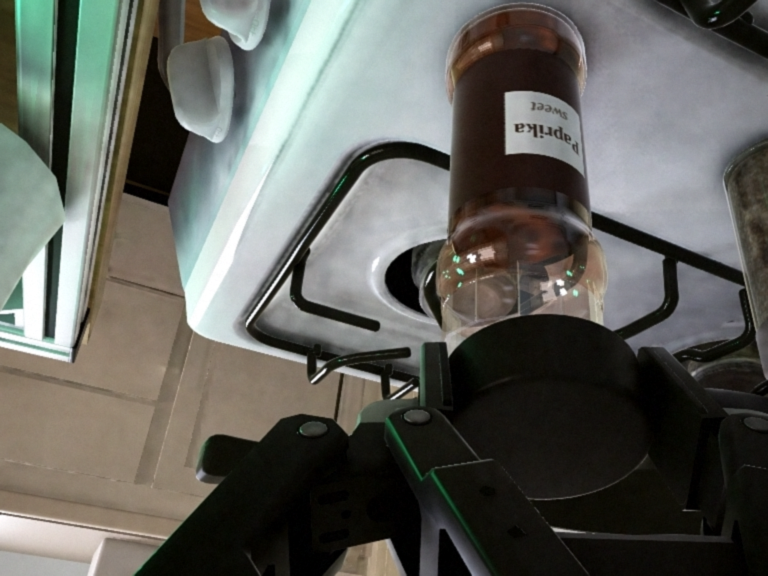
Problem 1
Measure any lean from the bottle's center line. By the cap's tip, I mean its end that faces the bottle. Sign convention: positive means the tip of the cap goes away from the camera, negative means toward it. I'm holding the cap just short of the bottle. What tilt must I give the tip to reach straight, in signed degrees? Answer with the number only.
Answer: -18
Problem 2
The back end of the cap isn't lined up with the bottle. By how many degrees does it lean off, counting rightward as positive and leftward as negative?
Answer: +4°
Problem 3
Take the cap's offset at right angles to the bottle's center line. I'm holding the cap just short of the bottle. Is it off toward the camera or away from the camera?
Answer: It's off toward the camera.
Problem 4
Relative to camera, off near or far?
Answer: Near
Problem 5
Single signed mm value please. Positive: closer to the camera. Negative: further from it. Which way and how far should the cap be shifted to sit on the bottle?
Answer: -4.7
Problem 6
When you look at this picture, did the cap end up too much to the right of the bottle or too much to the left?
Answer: right
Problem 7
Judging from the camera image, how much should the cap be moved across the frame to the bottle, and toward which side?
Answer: 4.1 mm toward the left
